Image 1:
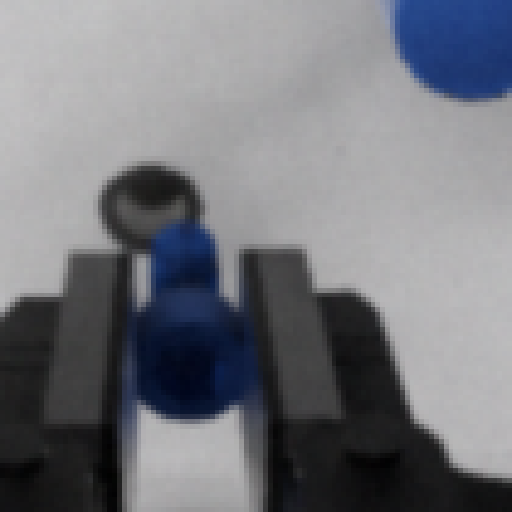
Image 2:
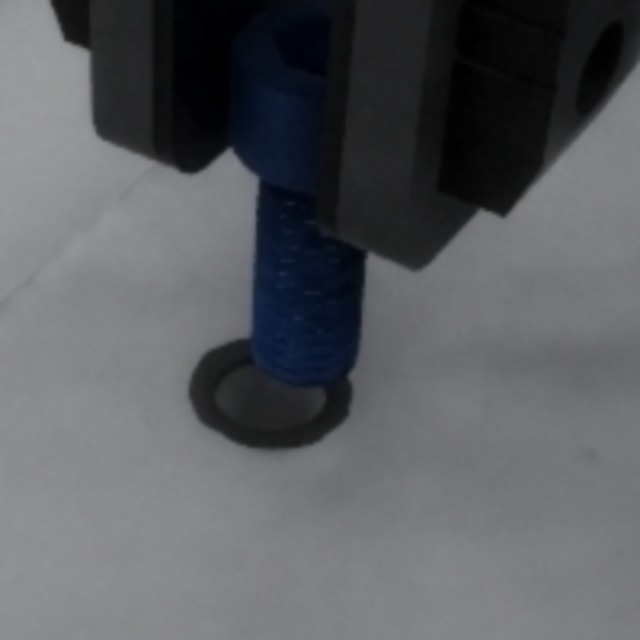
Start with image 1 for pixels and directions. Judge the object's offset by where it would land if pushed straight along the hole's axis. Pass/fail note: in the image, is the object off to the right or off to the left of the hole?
Off to the right

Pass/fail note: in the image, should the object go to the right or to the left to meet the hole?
To the left

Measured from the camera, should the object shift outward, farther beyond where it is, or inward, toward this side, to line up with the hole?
Inward
